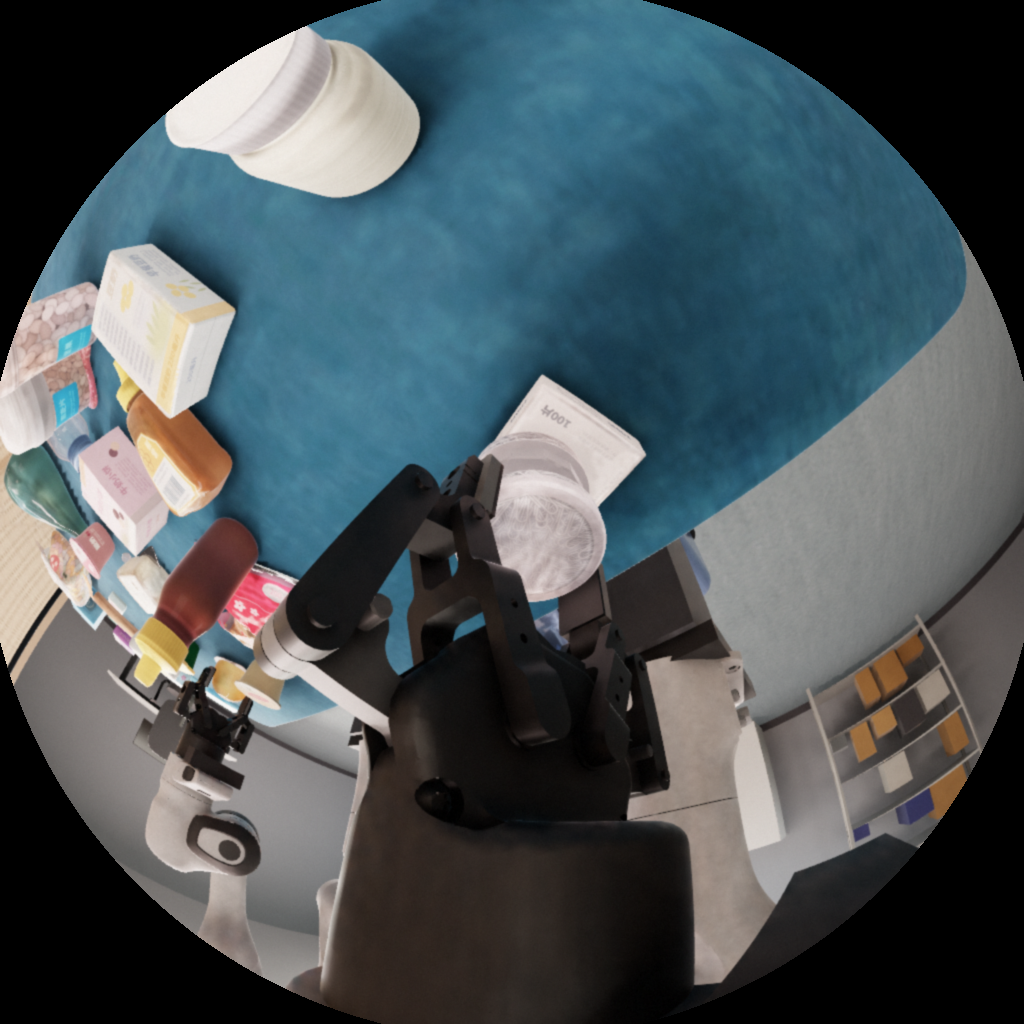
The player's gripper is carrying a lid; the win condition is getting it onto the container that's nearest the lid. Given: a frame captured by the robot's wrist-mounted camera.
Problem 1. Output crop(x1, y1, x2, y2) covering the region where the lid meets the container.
crop(420, 400, 680, 660)
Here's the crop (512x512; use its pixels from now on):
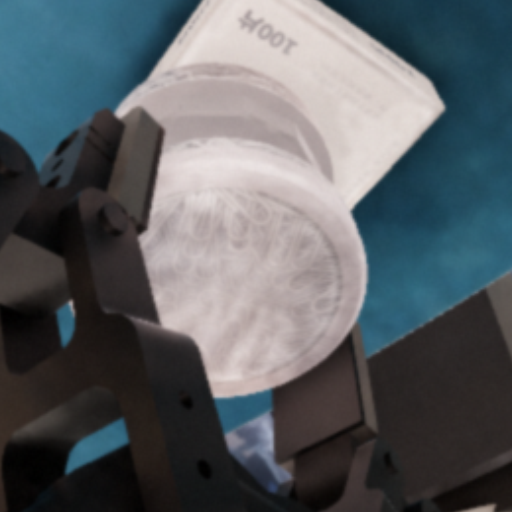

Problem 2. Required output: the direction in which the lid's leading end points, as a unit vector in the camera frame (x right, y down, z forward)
[0.01, -0.53, 0.84]

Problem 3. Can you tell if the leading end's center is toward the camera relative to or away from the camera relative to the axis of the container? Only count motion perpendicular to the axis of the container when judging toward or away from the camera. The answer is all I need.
Toward

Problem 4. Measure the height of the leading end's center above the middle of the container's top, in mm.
25 mm

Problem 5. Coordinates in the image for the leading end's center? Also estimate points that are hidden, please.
[216, 267]

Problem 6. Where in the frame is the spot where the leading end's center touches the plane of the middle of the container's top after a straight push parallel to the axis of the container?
[218, 200]

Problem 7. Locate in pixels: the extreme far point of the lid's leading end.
[213, 371]

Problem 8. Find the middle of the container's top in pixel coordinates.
[211, 208]

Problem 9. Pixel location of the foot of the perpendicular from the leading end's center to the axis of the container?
[209, 275]

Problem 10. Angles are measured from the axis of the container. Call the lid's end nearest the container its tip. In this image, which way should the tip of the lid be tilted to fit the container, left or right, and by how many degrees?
Right, 3 degrees

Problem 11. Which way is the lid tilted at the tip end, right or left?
Left

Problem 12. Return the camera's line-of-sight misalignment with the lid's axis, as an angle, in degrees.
36°

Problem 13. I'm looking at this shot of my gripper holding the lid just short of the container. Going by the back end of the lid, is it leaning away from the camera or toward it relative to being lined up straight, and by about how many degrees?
Toward the camera, 4°

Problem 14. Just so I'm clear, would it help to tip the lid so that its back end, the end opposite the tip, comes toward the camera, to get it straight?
No

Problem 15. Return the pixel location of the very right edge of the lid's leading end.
[357, 267]

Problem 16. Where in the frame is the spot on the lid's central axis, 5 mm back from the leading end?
[217, 281]

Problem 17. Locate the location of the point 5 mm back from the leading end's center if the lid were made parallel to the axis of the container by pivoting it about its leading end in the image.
[216, 283]

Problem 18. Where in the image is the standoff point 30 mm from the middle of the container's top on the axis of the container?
[209, 289]
